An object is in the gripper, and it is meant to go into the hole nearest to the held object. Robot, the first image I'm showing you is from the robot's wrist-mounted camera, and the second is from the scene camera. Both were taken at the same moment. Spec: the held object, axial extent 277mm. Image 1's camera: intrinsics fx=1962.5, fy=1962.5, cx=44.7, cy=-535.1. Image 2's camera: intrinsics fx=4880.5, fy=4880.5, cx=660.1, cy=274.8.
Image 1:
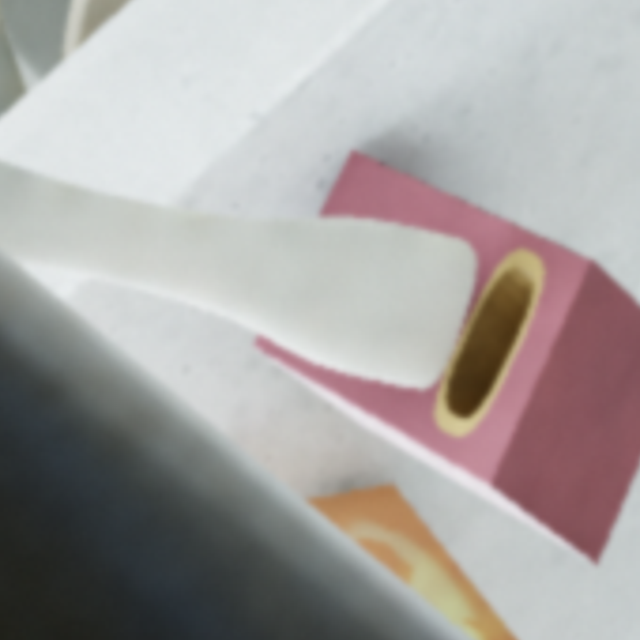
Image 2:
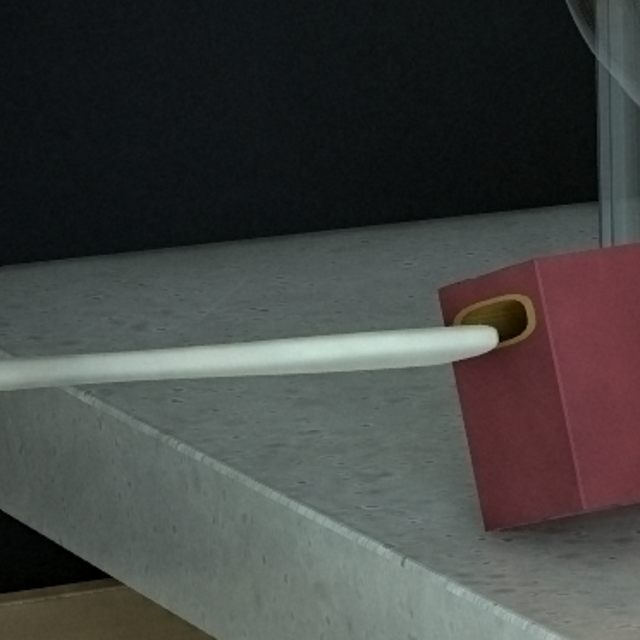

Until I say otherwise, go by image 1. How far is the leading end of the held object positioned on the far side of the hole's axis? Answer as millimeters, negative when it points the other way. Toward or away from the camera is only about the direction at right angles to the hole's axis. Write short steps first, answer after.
Image 1: leading end at (451, 315), hole at (490, 341)
Image 2: leading end at (465, 344), hole at (493, 323)
Let g be the gap along the axis, d the offset away from image 1's camera, and s the offset downward in image 1
s ≈ 0.7 mm
In image 1 it looks 6.4 mm out along the axis: 0.53 g + 0.85 d = 6.4
In image 2 it looks 6.0 mm out along the axis: 0.84 g + 0.06 d - 0.54 s = 6.0
Solving: g = 7.4 mm, d = 2.9 mm
Final answer: +2.9
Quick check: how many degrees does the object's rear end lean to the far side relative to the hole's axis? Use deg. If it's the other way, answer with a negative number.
-6
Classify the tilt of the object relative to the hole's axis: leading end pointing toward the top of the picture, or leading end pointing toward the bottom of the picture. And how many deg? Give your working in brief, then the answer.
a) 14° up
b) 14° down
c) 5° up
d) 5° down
Leading end at (451, 315)
50 mm back along its center line: (263, 274)
If it were straight, that would be at (286, 179)
The difference has a component of 87.7 px toward the bottom of the picture
At about 7.5 px/mm, that's 87.7 / 7.5 = 11.7 mm
Its rear end leans asin(11.7 / 50) = 14° that way, so its leading end points toward the top of the picture
Final answer: a
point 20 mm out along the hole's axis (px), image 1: (429, 291)
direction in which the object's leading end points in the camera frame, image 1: [0.65, 0.39, 0.65]
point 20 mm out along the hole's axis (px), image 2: (405, 337)
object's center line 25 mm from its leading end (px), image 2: (372, 350)
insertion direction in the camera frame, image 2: [0.81, -0.13, 0.57]
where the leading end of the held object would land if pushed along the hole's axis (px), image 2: (497, 339)
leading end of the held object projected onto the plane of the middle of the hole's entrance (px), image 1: (473, 333)
